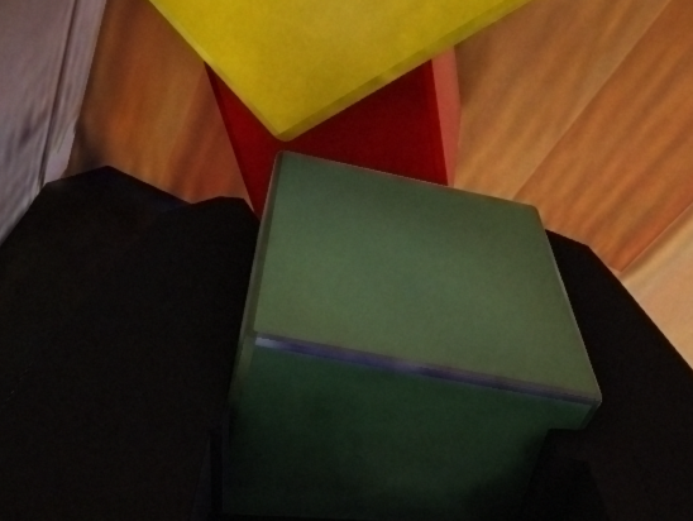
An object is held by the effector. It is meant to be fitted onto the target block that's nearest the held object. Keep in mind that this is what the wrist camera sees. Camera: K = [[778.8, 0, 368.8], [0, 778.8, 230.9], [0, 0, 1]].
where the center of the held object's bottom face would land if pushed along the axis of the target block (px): [399, 165]
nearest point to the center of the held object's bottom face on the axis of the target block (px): [296, 255]
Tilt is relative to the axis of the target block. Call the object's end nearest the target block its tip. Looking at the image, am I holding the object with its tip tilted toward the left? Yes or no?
Yes
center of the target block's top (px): [332, 145]
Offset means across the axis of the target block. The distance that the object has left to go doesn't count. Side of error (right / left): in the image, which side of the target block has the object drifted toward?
Right
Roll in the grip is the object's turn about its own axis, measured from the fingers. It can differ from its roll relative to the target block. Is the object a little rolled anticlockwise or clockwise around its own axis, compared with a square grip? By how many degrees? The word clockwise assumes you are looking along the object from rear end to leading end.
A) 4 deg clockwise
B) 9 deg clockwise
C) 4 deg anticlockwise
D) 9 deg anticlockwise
B
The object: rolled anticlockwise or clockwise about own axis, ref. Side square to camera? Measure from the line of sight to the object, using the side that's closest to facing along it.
clockwise
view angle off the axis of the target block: 36 deg
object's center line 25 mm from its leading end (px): [380, 452]
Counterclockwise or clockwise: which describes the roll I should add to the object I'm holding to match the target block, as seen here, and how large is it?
Counterclockwise, 24°.
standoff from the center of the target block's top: 22.6 mm
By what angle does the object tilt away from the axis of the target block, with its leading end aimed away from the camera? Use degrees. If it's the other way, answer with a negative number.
7
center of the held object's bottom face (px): [376, 279]
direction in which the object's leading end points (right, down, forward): [-0.01, -0.58, 0.81]
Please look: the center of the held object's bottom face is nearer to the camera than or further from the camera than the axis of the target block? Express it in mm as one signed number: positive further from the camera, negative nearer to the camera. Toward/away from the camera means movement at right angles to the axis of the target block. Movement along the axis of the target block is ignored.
0.5
